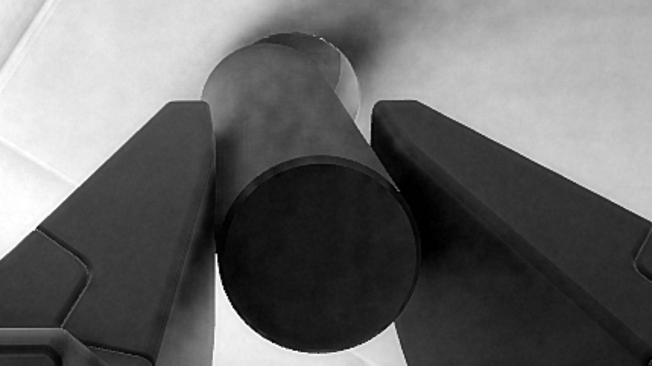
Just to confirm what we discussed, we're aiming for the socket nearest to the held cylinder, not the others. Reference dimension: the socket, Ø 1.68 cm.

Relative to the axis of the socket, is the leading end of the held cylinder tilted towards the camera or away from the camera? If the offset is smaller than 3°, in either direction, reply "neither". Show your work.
If it were straight, the held cylinder would be seen about 20° from end-on
It's seen about 15° from end-on
Its rear end leans 20 - 15 = 5° towards the camera, so its leading end points away from the camera
So: away
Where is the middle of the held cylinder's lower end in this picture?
x=265, y=107
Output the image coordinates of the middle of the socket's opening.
x=291, y=98
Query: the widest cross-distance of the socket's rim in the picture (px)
136 px
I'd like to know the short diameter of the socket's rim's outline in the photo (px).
128 px
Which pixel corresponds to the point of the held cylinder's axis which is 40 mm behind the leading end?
x=305, y=218
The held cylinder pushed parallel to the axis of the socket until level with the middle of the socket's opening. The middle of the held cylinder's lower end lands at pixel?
x=264, y=102
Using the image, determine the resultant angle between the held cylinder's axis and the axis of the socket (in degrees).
6°
